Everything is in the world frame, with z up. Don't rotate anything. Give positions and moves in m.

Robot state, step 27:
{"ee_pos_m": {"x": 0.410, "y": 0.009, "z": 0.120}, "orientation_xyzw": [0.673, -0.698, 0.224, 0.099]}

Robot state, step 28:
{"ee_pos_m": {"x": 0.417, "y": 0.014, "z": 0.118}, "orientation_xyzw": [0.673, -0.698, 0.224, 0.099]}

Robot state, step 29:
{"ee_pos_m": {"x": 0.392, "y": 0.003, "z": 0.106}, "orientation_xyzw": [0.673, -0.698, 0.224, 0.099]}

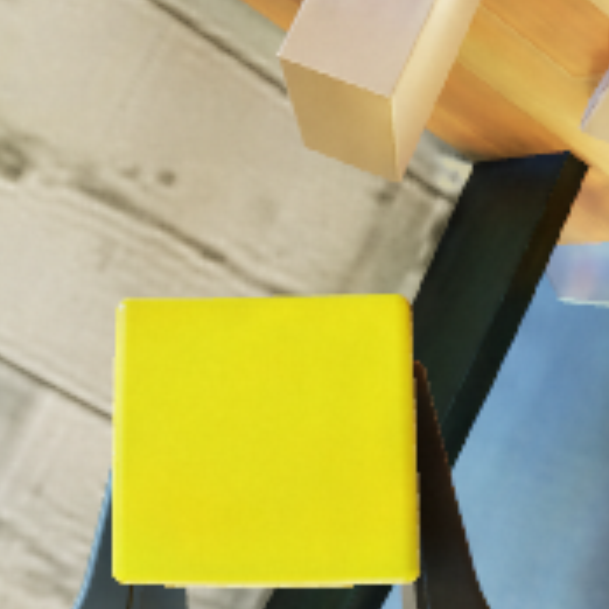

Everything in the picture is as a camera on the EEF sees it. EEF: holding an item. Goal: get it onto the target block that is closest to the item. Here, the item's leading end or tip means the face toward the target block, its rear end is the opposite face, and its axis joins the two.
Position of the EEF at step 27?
{"x": 0.410, "y": 0.009, "z": 0.120}

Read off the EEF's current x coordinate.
0.392
